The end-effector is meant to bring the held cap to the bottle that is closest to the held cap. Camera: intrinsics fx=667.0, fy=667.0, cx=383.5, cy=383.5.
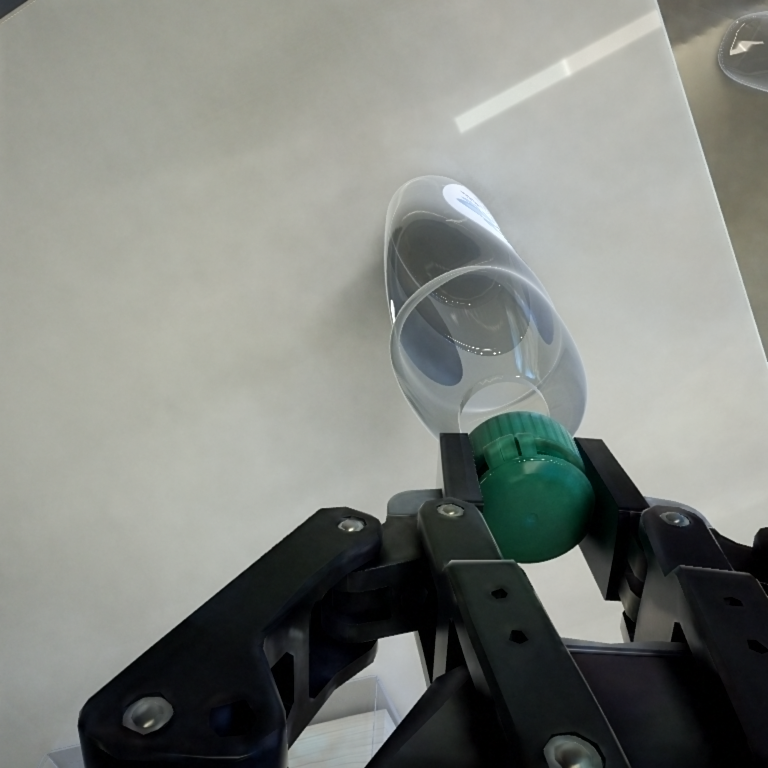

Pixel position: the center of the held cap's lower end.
x=516, y=463
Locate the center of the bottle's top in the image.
x=502, y=415
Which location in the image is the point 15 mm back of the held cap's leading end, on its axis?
x=527, y=499
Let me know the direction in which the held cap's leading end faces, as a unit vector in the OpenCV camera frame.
[0.02, -0.42, 0.91]
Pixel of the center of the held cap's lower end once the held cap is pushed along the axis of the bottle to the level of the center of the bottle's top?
x=508, y=435
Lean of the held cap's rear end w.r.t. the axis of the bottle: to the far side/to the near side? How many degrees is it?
0°
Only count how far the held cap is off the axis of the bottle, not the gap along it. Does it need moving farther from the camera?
No.
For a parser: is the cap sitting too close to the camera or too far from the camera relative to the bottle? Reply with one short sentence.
It is too far from the camera.
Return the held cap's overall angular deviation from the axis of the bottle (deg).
1
